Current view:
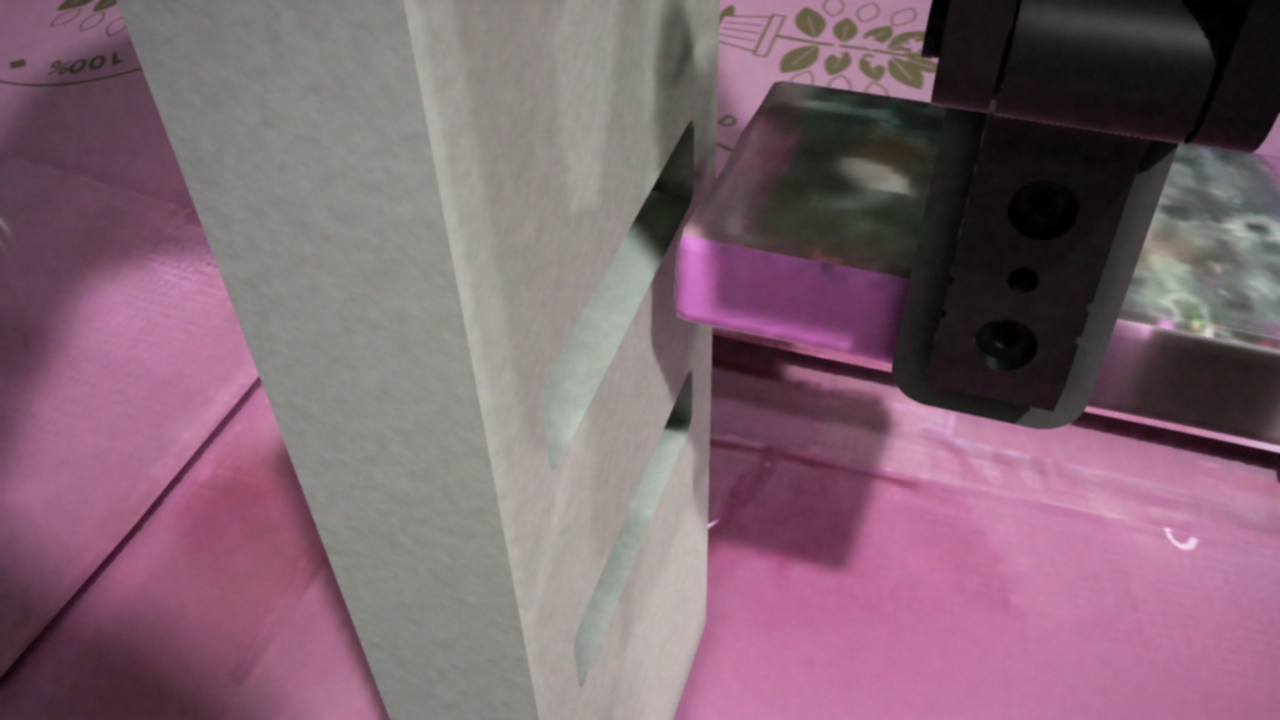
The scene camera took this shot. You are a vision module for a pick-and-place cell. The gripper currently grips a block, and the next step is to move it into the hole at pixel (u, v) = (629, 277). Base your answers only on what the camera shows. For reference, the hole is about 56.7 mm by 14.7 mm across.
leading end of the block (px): (724, 185)
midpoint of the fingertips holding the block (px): (1001, 252)
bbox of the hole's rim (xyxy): [539, 112, 694, 479]
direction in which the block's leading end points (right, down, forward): [-0.95, -0.21, 0.23]
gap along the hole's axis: 4.3 mm
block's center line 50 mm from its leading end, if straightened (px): (1078, 245)
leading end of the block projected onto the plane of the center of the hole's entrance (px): (696, 180)
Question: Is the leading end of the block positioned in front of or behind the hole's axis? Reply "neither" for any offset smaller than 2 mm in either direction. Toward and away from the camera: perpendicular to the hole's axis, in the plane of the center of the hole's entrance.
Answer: behind
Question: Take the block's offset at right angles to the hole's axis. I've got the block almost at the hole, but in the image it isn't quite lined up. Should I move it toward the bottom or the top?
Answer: bottom
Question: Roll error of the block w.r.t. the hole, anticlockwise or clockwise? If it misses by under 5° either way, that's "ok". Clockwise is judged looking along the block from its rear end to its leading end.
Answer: clockwise
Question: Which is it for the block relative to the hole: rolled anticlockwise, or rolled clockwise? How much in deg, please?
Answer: clockwise, 9°
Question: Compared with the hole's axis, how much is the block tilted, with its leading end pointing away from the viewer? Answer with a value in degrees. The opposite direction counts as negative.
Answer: -1
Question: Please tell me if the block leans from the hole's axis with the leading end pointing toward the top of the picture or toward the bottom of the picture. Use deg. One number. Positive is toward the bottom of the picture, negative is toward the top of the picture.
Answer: -1
